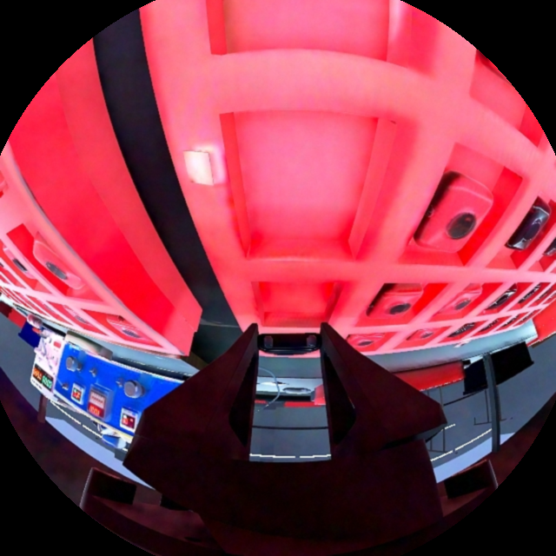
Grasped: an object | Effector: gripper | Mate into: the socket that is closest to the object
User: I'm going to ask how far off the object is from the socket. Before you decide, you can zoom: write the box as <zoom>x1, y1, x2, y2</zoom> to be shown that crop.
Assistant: <zoom>180, 210, 390, 420</zoom>
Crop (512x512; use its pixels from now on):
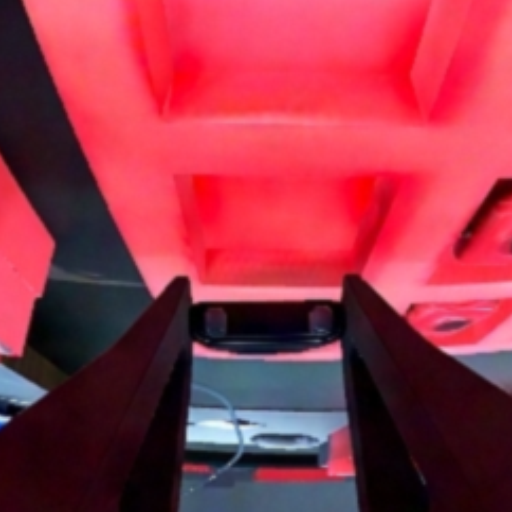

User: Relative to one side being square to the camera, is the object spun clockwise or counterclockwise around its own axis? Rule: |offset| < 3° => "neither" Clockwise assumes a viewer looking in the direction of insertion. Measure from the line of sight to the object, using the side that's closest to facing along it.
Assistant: neither

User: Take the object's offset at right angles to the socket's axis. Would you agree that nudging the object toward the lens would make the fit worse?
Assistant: No

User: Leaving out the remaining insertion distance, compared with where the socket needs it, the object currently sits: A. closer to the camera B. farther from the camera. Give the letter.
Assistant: B

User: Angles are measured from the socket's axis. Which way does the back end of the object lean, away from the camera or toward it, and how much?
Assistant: Away from the camera, 13 degrees.

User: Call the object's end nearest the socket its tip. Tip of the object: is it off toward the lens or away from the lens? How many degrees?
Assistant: Toward the lens, 13°

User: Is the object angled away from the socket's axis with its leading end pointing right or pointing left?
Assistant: left
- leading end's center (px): (265, 310)
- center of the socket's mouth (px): (282, 241)
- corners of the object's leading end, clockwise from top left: (183, 299), (351, 297), (324, 317), (203, 318)
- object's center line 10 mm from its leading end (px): (266, 351)
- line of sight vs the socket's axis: 63°
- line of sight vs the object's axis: 84°
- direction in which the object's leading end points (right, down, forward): [0.00, -0.92, 0.38]
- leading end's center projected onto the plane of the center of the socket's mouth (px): (267, 245)
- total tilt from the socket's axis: 13°
